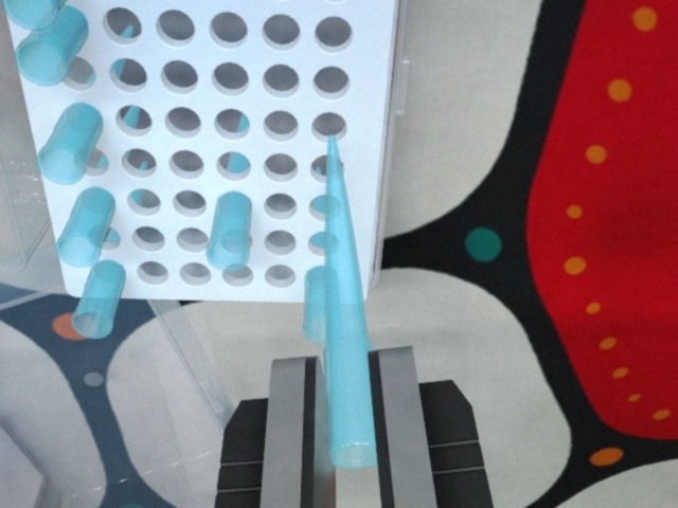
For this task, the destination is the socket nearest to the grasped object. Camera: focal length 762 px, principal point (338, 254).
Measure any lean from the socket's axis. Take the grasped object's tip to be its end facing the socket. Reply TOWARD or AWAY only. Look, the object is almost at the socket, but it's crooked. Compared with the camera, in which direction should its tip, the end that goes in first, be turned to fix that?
AWAY
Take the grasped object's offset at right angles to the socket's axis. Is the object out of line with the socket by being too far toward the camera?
Yes
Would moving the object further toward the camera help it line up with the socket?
No
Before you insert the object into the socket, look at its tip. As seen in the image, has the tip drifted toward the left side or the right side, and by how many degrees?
The left side, 2 degrees
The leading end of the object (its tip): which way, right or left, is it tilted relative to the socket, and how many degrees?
Left, 2°
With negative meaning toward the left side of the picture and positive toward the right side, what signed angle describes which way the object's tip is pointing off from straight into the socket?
-2°
